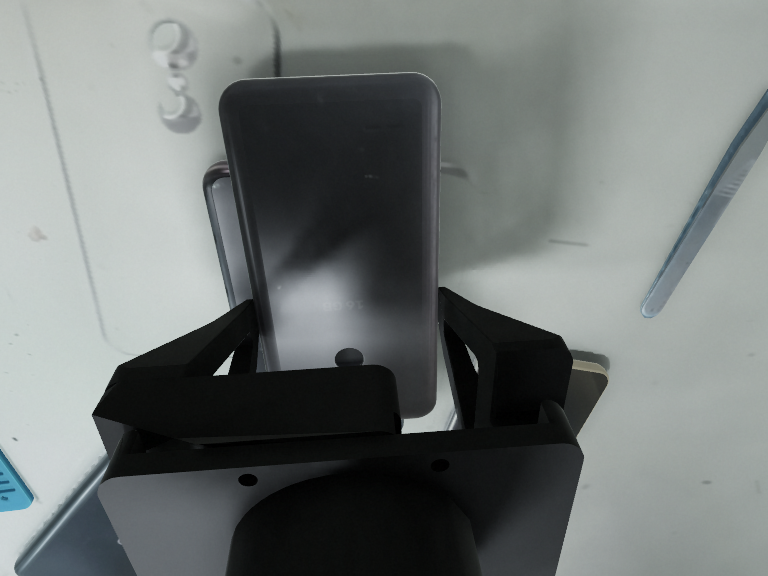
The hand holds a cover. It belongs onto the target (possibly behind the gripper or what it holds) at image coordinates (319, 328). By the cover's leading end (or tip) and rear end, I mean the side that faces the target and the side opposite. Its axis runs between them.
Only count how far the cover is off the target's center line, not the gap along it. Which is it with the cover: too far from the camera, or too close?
Too close to the camera, 30 mm.
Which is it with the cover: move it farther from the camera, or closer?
Move it farther from the camera, 30 mm.
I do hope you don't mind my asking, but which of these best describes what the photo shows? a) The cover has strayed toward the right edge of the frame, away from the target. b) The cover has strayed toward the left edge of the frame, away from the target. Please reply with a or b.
a
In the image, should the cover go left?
Yes
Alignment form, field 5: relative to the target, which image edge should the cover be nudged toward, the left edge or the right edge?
Left edge
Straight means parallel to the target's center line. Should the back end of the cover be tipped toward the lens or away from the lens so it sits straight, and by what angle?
Away from the lens, 4°
